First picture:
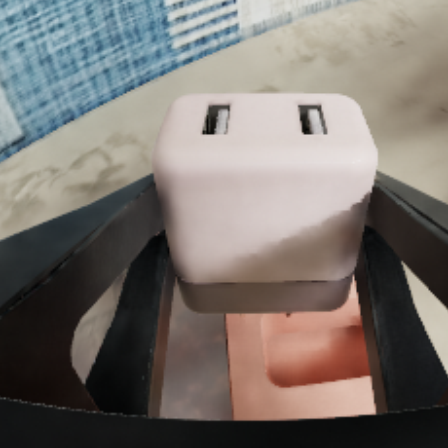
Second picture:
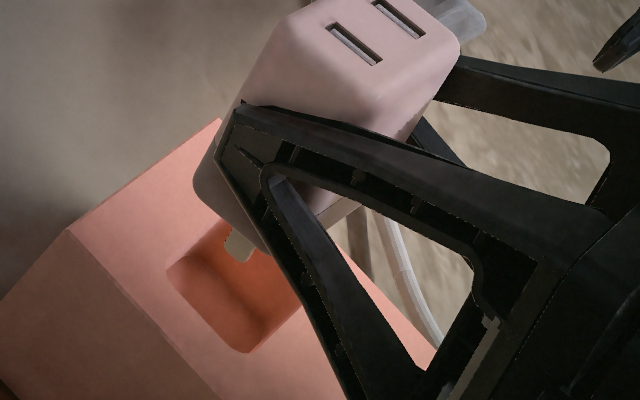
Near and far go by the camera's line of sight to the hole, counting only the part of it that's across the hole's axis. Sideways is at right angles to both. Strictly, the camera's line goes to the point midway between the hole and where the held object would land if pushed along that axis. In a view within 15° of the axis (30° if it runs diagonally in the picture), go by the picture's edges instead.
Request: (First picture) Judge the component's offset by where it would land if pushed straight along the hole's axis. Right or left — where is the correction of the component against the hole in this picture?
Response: Right

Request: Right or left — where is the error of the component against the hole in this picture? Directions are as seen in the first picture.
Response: Left

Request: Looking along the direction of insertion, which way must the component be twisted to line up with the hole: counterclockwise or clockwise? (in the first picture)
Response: counterclockwise

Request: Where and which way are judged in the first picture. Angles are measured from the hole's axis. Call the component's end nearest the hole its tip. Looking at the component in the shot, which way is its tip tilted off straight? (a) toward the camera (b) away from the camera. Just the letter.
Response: a

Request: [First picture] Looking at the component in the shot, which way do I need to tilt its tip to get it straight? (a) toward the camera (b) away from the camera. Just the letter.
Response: b
